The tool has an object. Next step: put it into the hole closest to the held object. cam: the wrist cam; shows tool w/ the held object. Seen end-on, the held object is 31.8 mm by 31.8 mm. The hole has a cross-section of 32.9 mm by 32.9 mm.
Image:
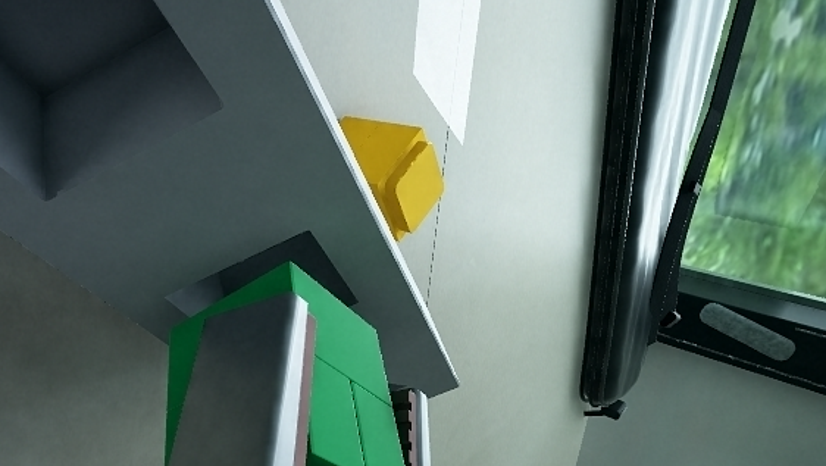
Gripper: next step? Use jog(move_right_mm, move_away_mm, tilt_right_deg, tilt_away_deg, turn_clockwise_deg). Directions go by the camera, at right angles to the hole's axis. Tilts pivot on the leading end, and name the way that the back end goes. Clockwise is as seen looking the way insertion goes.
jog(0.2, -0.4, 8, 5, 13)
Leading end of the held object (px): (275, 330)
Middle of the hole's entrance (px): (268, 300)
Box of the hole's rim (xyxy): [163, 229, 359, 355]
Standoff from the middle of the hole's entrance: 7.6 mm
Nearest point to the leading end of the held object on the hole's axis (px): (276, 329)
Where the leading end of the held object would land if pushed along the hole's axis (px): (268, 301)
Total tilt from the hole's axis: 9.5 deg
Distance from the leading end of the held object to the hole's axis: 0.4 mm
